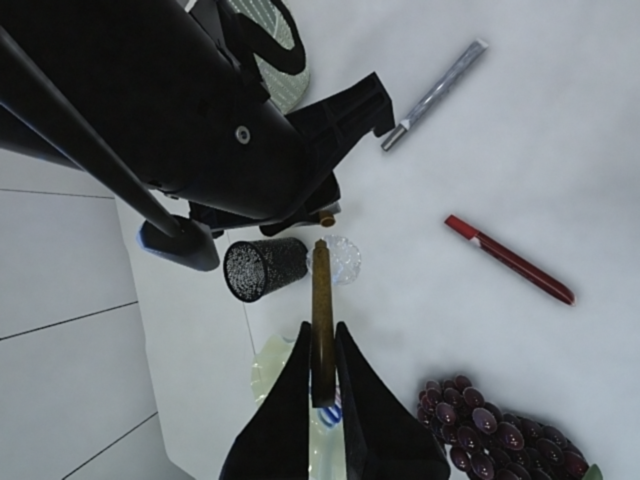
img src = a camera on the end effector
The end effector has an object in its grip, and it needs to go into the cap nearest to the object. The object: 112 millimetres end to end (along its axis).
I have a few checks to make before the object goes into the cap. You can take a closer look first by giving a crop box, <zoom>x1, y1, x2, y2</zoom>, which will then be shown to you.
<zoom>270, 190, 370, 290</zoom>
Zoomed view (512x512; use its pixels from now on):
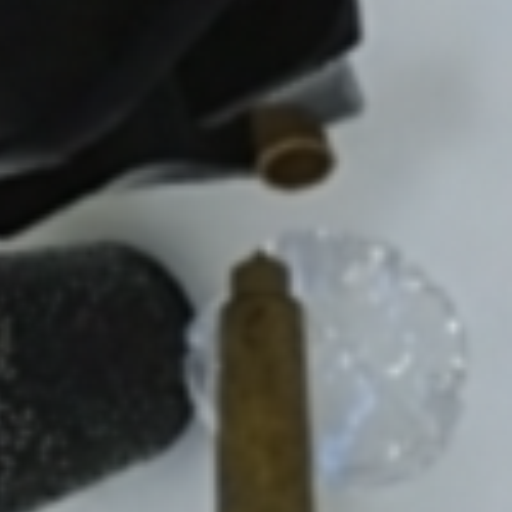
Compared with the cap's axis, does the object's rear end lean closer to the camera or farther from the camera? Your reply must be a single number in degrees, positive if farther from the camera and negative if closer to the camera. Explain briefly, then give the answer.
If it were straight, the object would be seen about 55° from end-on
It's seen about 52° from end-on
Its rear end leans 55 - 52 = 3° closer to the camera, so its leading end points farther from the camera
Answer: -3
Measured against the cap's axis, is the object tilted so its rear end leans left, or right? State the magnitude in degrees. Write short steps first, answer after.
Leading end at [260, 250]
30 mm back along its center line: [263, 406]
If it were straight, that would be at [288, 408]
The difference has a component of 23.1 px left
At about 6.54 px/mm, that's 23.1 / 6.54 = 3.5 mm
Its rear end leans asin(3.5 / 30) = 7° that way, so its leading end points right
Answer: Left, 7°
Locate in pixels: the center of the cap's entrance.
[296, 167]
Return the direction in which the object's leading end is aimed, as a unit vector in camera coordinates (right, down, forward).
[-0.01, -0.79, 0.61]
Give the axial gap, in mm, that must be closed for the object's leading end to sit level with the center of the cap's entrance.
17.1 mm
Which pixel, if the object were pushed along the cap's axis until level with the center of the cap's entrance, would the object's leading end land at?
[247, 173]
